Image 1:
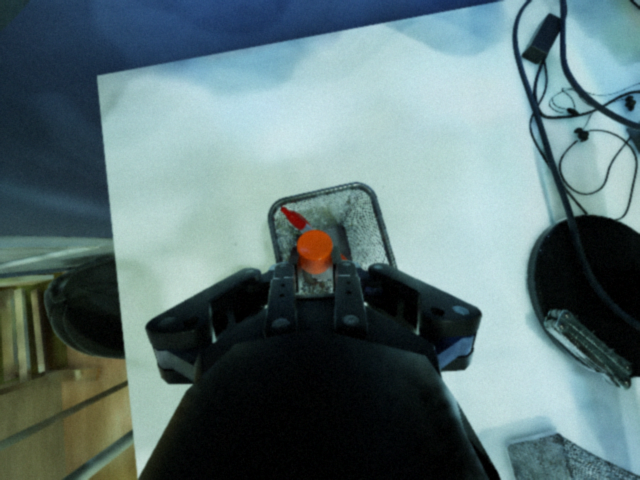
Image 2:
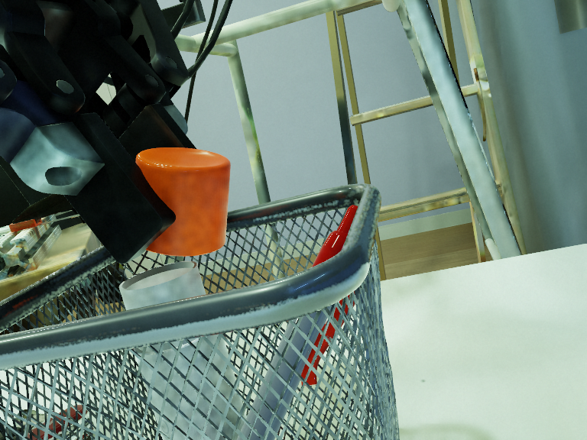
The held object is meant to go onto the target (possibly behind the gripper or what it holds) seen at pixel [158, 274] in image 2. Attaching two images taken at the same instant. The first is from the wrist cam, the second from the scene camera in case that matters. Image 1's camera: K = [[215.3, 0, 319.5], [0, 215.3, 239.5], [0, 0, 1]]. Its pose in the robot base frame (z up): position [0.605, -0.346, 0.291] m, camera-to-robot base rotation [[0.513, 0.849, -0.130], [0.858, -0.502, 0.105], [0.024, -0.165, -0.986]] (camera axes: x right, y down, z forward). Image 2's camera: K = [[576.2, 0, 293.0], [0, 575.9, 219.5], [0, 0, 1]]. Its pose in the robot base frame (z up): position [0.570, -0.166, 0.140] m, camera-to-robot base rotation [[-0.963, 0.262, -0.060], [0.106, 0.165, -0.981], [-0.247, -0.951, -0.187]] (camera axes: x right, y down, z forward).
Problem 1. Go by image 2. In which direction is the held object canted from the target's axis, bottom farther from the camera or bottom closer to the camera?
farther
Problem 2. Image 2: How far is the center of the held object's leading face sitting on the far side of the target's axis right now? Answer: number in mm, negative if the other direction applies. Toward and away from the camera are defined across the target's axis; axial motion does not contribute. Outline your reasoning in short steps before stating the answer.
Bottom at [180, 238], target at [158, 274]
Gap along the axis ≈ 8.4 mm
Pushed straight on, it lands at [187, 265]
Its miss has a component of 0.1 px farther from the camera
Scale that way ≈ 0.7 px/mm
Offset = 0.1 / 0.7 = 0.1 mm
So: 0.1
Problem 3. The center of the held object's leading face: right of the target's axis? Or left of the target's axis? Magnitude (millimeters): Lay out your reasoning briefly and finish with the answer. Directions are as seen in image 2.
Bottom at [180, 238], target at [158, 274]
Gap along the axis ≈ 8.4 mm
Pushed straight on, it lands at [187, 265]
Its miss has a component of 31.0 px right
Scale that way ≈ 3.41 px/mm
Offset = 31.0 / 3.41 = 9.1 mm
So: right, 9.1 mm
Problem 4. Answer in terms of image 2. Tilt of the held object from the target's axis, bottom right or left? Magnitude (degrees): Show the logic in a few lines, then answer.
Bottom at [180, 238]
20 mm back along its center line: [183, 174]
If it were straight, that would be at [160, 174]
The difference has a component of 21.1 px right
At about 3.49 px/mm, that's 21.1 / 3.49 = 6.0 mm
Its top leans asin(6.0 / 20) = 17° that way, so its bottom points left
So: left, 17°
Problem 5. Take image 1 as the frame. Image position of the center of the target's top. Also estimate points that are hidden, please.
[322, 267]
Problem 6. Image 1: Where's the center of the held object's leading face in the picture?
[315, 259]
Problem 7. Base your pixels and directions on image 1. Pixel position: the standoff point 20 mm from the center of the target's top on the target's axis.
[323, 266]
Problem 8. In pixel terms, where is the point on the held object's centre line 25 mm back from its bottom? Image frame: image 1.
[314, 244]
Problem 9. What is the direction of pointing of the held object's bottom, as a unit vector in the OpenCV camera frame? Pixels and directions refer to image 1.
[0.01, 0.52, 0.85]
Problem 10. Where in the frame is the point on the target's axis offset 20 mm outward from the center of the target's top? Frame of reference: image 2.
[138, 210]
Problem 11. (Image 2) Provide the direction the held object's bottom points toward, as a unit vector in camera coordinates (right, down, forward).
[-0.11, 0.94, 0.32]
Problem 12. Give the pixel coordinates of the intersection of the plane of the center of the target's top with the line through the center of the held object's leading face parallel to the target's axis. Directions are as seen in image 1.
[315, 259]
